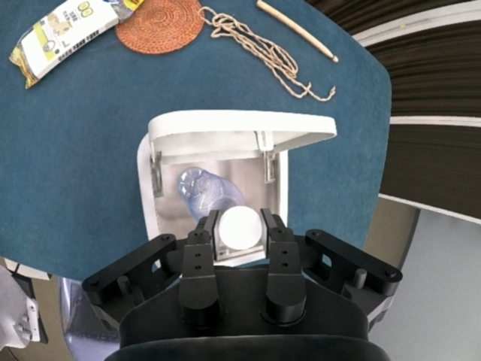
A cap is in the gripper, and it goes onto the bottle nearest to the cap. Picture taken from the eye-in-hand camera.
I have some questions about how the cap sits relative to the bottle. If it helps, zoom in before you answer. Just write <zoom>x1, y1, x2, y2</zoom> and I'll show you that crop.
<zoom>190, 160, 290, 260</zoom>
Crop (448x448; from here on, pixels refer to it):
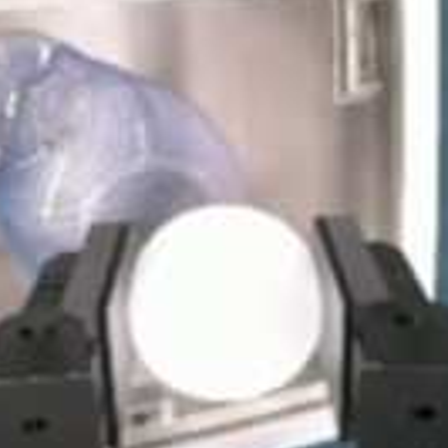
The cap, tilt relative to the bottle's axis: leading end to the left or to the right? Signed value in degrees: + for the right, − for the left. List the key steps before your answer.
Leading end at [225, 292]
10 mm back along its center line: [225, 318]
If it were straight, that would be at [249, 314]
The difference has a component of 22.2 px to the left
At about 5.88 px/mm, that's 22.2 / 5.88 = 3.8 mm
Its tail end leans asin(3.8 / 10) = 22° that way, so its leading end points to the right
Answer: 22
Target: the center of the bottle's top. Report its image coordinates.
[154, 229]
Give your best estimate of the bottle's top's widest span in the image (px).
153 px
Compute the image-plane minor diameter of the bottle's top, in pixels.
137 px
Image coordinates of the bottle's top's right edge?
[225, 221]
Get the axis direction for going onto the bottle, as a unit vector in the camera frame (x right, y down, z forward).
[-0.39, -0.15, 0.91]
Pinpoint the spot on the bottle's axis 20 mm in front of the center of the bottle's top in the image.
[189, 261]
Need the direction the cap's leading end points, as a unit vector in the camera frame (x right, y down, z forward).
[-0.01, -0.21, 0.98]
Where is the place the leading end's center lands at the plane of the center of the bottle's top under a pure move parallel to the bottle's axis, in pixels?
[156, 231]
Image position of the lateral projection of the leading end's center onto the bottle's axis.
[222, 290]
